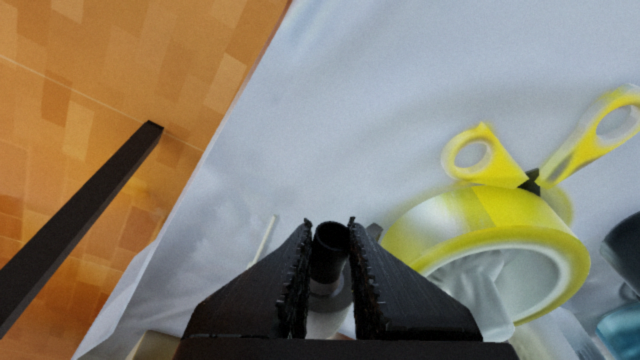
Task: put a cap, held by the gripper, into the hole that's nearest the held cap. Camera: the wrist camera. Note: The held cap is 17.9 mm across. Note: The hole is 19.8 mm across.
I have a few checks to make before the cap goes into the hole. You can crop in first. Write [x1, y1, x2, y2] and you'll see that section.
[270, 230, 370, 330]
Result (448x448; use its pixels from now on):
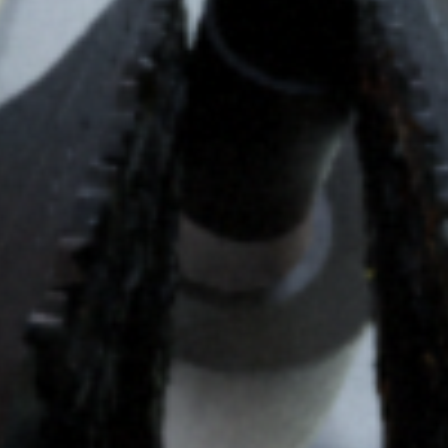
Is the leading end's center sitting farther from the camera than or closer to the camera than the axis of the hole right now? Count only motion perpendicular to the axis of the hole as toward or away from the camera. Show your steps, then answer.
Leading end at (236, 178), hole at (227, 209)
Gap along the axis ≈ 3.4 mm
Pushed straight in, it lands at (230, 196)
Its miss has a component of 12.7 px farther from the camera
Scale that way ≈ 7.44 px/mm
Offset = 12.7 / 7.44 = 1.7 mm
=> Farther
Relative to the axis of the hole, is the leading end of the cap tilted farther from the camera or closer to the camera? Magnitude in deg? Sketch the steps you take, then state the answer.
If it were straight, the cap would be seen about 38° from end-on
It's seen about 39° from end-on
Its tail end leans 39 - 38 = 1° farther from the camera, so its leading end points closer to the camera
=> Closer, 1°
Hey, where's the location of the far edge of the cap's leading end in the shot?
(255, 119)
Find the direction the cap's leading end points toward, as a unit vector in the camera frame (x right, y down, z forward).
[-0.21, 0.79, 0.57]
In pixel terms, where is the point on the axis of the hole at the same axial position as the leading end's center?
(233, 190)
